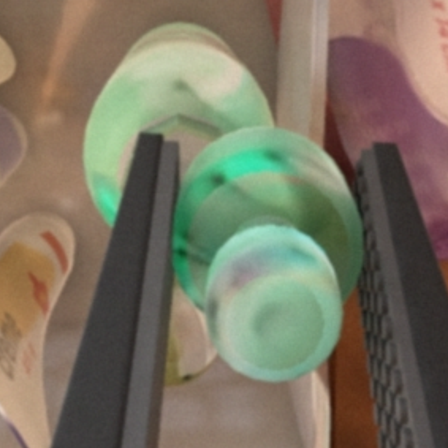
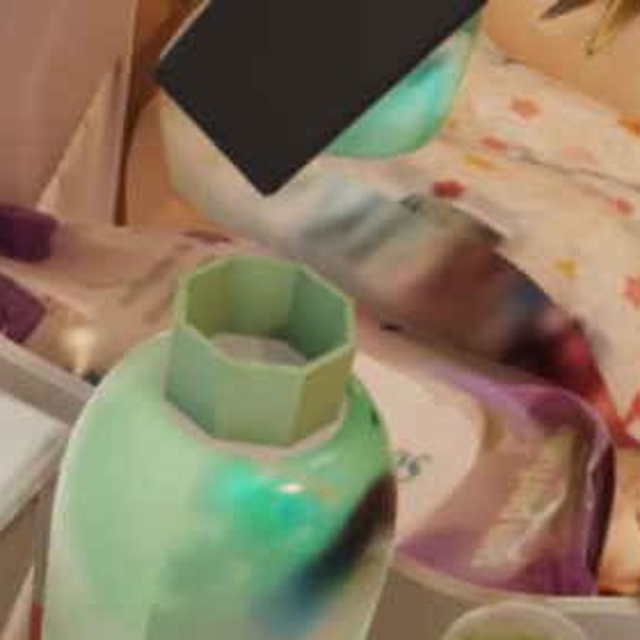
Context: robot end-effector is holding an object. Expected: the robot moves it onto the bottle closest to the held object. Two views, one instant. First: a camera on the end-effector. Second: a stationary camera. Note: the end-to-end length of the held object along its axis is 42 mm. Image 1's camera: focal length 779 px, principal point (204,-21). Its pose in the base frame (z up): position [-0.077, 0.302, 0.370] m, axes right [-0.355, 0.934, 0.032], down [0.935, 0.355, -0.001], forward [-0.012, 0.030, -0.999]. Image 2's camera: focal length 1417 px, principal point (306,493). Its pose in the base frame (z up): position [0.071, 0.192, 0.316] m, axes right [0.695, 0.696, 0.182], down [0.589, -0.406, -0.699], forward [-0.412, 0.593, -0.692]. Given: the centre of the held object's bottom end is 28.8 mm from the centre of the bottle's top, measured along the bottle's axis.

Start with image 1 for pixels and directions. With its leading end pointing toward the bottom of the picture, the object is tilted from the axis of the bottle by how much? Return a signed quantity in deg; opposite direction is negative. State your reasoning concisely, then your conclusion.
Leading end at (263,211)
30 mm back along its center line: (270,283)
If it were straight, that would be at (284,269)
The difference has a component of 13.8 px toward the bottom of the picture
At about 6.49 px/mm, that's 13.8 / 6.49 = 2.1 mm
Its tail end leans asin(2.1 / 30) = 4° that way, so its leading end points toward the top of the picture
So: -4
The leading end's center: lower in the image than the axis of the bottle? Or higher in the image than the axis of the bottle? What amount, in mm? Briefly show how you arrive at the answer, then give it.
Leading end at (263,211), bottle at (181,185)
Gap along the axis ≈ 28.8 mm
Pushed straight on, it lands at (249,174)
Its miss has a component of 10.4 px toward the top of the picture
Scale that way ≈ 4.37 px/mm
Offset = 10.4 / 4.37 = 2.4 mm
So: 2.4 mm higher
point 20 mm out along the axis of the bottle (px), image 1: (182,211)
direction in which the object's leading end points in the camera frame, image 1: [0.04, -0.07, 1.00]
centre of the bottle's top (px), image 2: (267,310)
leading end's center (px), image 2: (333,84)
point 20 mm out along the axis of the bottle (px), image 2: (291,193)
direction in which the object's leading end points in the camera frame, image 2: [-0.22, 0.62, 0.75]
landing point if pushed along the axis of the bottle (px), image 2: (296,253)
